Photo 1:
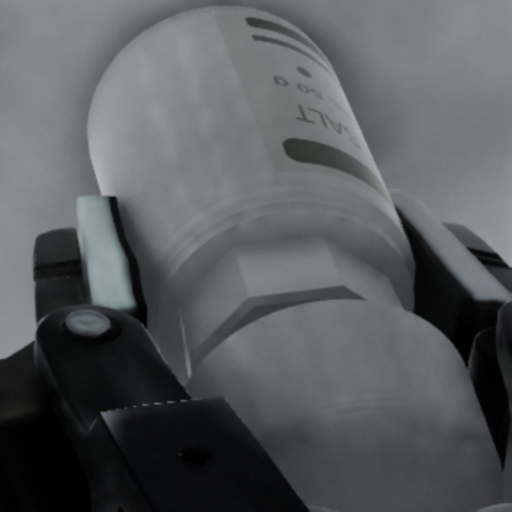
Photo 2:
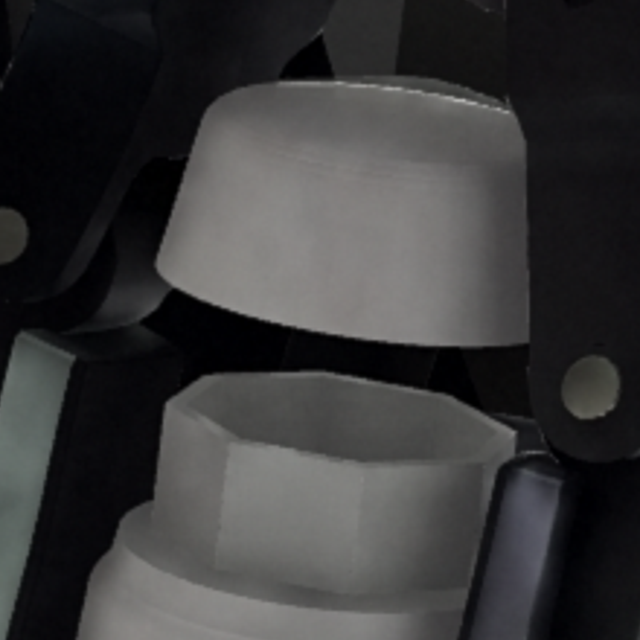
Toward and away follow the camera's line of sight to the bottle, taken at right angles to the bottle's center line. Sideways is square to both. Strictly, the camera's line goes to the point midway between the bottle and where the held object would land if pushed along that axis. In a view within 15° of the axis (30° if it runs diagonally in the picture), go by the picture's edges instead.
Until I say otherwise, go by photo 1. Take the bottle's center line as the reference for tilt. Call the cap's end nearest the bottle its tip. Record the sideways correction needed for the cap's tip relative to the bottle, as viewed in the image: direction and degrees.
Right, 2°
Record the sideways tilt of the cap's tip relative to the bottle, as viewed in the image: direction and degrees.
Left, 2°
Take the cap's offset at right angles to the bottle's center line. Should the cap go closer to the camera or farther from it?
Farther
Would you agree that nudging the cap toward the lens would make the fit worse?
Yes
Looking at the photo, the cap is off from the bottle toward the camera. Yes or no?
Yes
